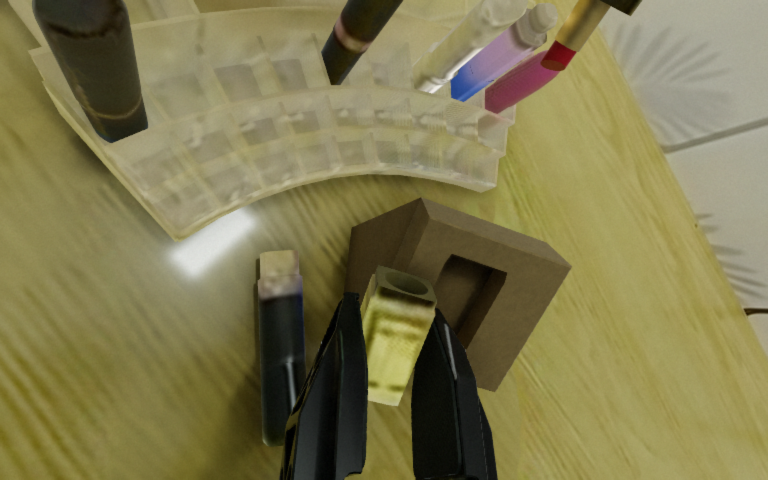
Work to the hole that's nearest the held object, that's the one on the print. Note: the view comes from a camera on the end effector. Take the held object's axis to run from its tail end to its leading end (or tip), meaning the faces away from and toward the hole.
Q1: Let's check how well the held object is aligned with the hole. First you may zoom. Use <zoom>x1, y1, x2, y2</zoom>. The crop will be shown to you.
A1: <zoom>230, 50, 660, 480</zoom>
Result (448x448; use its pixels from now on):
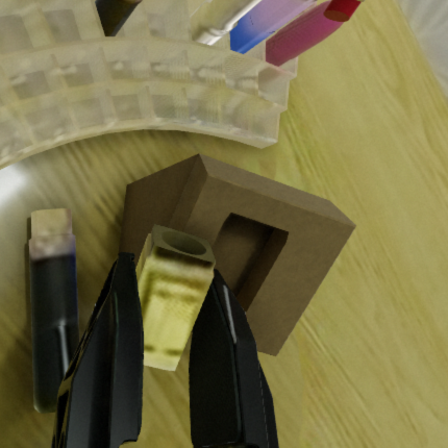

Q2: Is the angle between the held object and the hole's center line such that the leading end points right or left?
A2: left

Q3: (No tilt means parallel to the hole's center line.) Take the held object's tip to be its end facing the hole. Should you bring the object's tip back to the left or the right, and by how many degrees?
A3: The right, 2°

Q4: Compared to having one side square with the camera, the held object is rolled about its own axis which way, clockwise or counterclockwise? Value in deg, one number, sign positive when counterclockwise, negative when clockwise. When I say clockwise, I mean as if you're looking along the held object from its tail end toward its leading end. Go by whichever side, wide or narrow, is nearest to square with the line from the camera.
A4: -24

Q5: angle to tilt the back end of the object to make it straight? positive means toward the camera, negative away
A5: -5°

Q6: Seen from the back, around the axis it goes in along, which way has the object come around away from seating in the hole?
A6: Counterclockwise

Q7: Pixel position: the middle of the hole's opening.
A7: (235, 271)

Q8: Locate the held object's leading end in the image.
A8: (162, 280)

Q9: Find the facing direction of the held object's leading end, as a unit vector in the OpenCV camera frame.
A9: [-0.05, -0.29, 0.96]

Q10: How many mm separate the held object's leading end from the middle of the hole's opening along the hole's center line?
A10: 4 mm

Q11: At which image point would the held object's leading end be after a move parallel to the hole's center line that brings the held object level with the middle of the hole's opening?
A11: (162, 274)

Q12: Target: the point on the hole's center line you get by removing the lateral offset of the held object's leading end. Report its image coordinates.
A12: (237, 277)
